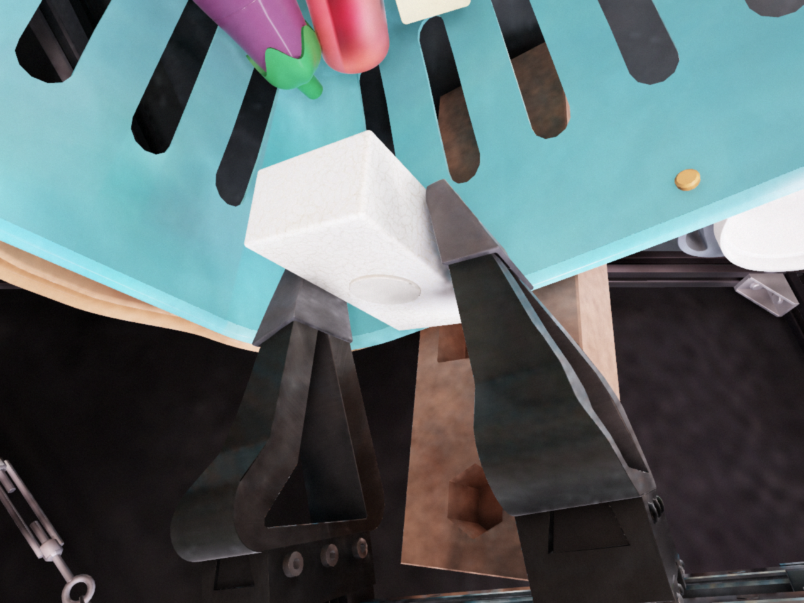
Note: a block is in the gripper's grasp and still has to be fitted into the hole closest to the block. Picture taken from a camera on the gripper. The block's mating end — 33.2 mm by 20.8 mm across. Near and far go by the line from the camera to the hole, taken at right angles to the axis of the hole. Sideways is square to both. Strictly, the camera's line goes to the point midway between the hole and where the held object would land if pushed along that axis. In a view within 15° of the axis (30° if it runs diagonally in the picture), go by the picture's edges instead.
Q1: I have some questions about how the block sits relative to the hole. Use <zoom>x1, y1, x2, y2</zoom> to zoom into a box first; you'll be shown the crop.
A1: <zoom>220, 50, 570, 400</zoom>
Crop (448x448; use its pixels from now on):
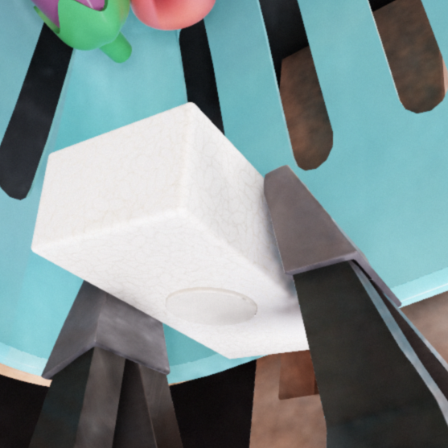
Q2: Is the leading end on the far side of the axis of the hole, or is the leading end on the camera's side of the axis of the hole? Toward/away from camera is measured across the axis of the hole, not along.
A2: far side
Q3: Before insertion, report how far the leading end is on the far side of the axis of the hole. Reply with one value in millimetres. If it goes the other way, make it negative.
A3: 3.5
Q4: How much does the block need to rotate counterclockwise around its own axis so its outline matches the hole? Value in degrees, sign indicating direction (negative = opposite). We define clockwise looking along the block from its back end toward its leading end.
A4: 2
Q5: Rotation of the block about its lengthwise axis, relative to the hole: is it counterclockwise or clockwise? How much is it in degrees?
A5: clockwise, 2 degrees
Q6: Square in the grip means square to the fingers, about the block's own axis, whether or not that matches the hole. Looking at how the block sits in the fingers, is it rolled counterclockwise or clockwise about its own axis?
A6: clockwise
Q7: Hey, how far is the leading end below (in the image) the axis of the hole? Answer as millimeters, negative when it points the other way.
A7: -1.6
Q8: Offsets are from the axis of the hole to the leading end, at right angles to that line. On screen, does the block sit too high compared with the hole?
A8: Yes
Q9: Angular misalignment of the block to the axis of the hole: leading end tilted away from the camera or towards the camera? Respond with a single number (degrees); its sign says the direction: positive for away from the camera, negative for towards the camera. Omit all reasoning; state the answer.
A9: 9
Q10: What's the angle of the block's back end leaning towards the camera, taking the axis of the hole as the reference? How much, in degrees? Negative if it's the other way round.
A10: 9
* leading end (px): [286, 314]
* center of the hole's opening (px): [332, 355]
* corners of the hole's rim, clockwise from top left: [282, 331], [389, 307], [390, 383], [278, 400]
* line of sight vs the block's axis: 34 degrees
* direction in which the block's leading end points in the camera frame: [0.51, 0.33, 0.79]
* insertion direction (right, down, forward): [0.61, 0.40, 0.69]
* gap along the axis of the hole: 20.4 mm
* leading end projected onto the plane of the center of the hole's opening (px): [327, 344]
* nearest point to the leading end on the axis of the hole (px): [291, 325]
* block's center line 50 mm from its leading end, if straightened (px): [150, 213]
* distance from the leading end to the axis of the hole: 3.9 mm
